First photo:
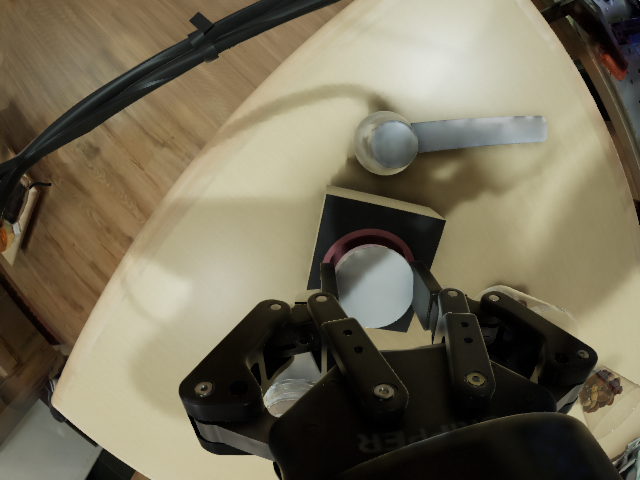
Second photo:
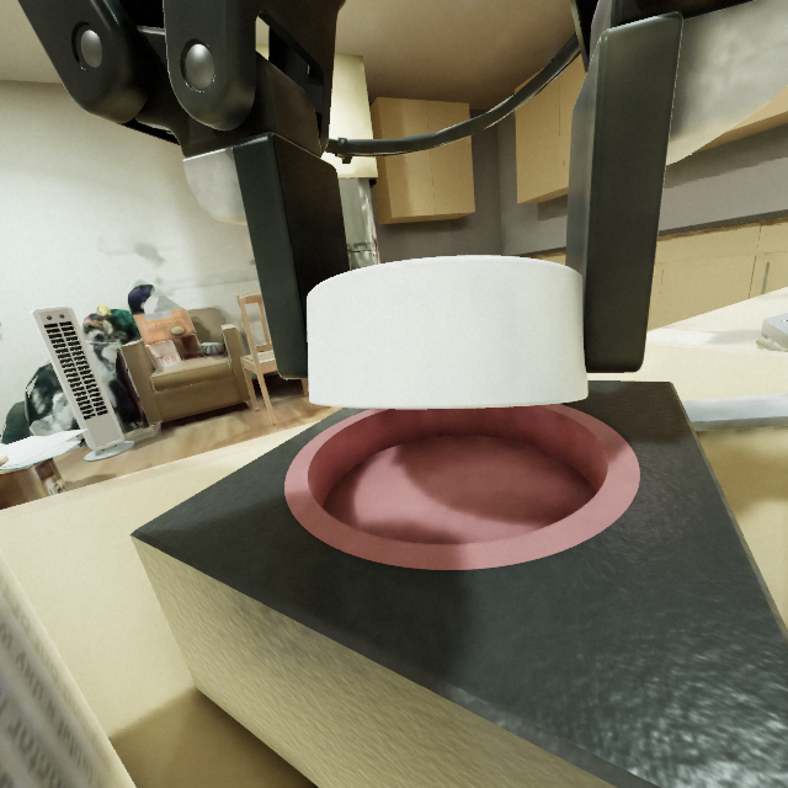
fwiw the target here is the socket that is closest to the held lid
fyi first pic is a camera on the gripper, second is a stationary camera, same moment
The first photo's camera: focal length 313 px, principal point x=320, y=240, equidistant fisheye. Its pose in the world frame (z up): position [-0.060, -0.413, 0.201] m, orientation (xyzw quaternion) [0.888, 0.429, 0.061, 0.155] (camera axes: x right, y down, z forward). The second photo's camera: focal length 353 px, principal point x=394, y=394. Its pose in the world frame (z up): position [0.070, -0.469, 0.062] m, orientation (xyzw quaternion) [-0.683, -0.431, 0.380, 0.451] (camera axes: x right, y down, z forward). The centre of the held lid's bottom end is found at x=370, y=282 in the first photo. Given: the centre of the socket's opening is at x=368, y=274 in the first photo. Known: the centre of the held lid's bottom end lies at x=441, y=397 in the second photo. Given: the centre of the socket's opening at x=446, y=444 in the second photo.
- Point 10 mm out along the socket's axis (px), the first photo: x=370, y=282
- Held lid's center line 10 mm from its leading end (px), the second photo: x=440, y=339
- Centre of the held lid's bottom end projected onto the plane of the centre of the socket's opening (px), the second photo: x=445, y=446
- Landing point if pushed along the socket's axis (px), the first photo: x=368, y=275
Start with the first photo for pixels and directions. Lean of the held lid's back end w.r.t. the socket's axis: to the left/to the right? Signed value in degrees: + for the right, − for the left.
+5
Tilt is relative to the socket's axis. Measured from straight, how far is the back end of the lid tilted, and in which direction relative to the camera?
15°, toward the camera
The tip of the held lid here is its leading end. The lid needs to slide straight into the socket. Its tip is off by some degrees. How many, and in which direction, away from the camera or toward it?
15 degrees, away from the camera.
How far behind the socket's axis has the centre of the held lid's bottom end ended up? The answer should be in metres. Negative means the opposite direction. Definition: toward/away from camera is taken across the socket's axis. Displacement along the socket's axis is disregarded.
+0.0005
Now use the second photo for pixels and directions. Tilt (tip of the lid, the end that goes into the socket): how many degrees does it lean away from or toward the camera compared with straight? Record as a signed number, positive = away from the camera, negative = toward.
-16°
